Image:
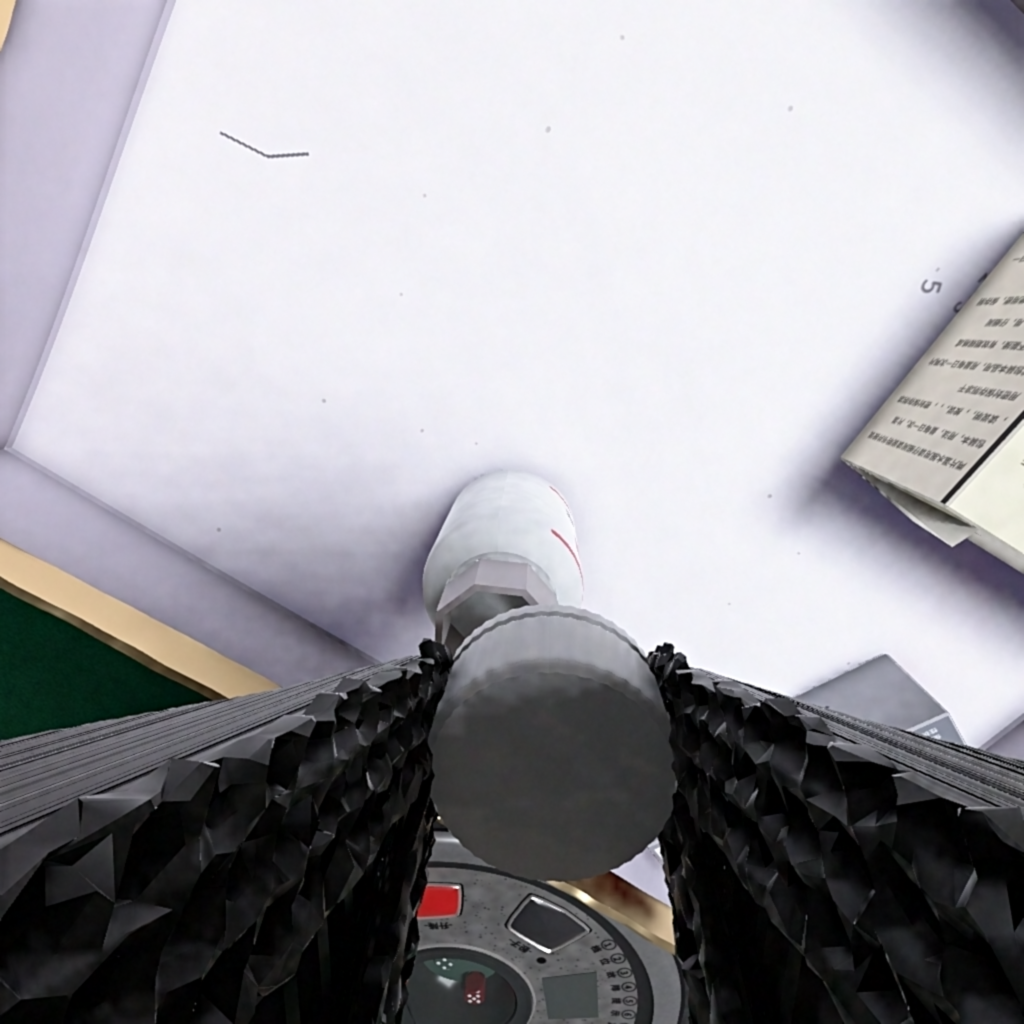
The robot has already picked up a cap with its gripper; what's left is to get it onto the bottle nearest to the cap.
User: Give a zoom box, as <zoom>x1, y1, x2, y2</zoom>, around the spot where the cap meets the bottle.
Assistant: <zoom>290, 330, 780, 820</zoom>
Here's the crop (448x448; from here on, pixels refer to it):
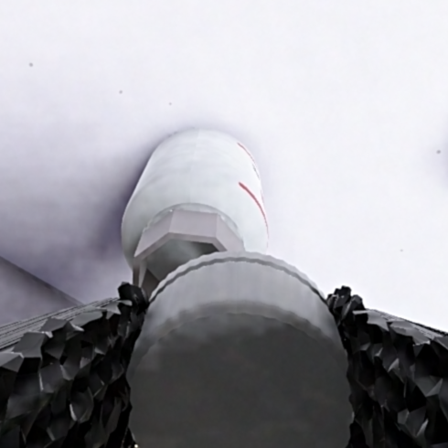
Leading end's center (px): (237, 340)
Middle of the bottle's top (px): (187, 284)
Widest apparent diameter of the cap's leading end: 198 px
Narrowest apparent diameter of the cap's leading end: 174 px
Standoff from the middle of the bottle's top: 25.3 mm
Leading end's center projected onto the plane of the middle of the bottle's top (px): (236, 255)
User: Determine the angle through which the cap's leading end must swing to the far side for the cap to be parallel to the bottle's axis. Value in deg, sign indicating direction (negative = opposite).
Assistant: -5
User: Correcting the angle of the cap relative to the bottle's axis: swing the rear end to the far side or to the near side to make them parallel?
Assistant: Far side
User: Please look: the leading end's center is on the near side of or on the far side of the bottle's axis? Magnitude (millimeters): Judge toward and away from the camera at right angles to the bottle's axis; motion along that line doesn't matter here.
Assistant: Near side, 7.4 mm
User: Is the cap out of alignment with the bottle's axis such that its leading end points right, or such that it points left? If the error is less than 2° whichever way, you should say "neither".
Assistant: neither
